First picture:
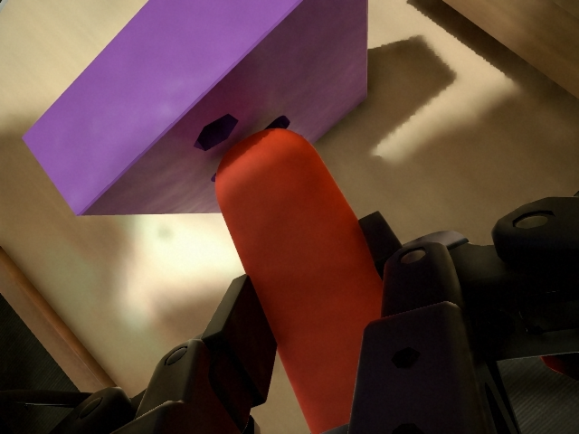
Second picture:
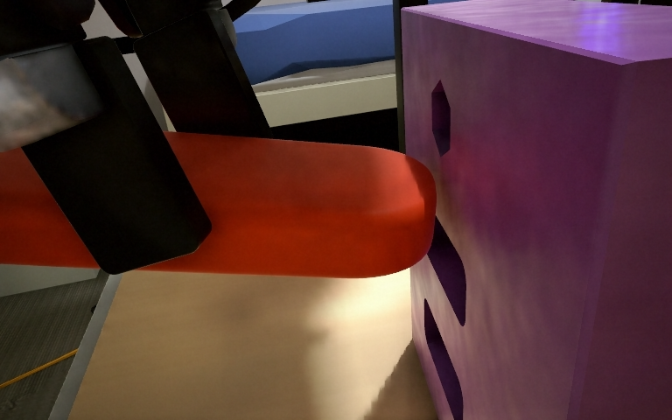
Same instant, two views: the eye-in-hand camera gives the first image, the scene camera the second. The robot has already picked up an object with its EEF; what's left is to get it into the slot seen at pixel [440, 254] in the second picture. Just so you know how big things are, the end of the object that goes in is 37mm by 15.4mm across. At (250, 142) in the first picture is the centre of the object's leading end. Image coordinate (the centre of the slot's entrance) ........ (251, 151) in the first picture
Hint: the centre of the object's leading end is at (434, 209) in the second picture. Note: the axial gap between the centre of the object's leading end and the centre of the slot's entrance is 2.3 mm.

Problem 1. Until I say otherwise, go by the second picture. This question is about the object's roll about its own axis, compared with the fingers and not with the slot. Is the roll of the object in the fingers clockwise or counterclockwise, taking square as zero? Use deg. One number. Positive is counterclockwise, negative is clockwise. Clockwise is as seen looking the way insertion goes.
-3
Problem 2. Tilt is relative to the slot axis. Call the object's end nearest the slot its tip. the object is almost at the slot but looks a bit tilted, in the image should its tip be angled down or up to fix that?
its tip should be angled up.
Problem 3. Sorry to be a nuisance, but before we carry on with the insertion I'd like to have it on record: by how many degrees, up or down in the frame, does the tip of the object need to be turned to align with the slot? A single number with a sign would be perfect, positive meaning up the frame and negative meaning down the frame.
+10°
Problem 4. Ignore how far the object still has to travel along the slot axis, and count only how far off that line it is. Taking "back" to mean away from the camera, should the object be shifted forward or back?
back
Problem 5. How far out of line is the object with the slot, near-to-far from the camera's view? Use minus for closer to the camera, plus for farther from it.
-10.1 mm
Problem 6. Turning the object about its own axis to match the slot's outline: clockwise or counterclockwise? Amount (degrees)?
4 degrees counterclockwise
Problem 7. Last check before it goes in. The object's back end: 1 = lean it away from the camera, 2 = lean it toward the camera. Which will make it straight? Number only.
2
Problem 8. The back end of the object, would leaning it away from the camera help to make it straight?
No
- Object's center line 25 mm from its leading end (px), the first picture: (281, 204)
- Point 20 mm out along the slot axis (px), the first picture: (282, 190)
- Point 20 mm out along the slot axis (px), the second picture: (356, 264)
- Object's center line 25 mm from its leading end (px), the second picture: (320, 203)
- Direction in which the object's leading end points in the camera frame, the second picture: [0.99, 0.06, -0.10]
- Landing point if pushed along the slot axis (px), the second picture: (445, 208)
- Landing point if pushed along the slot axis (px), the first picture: (246, 137)
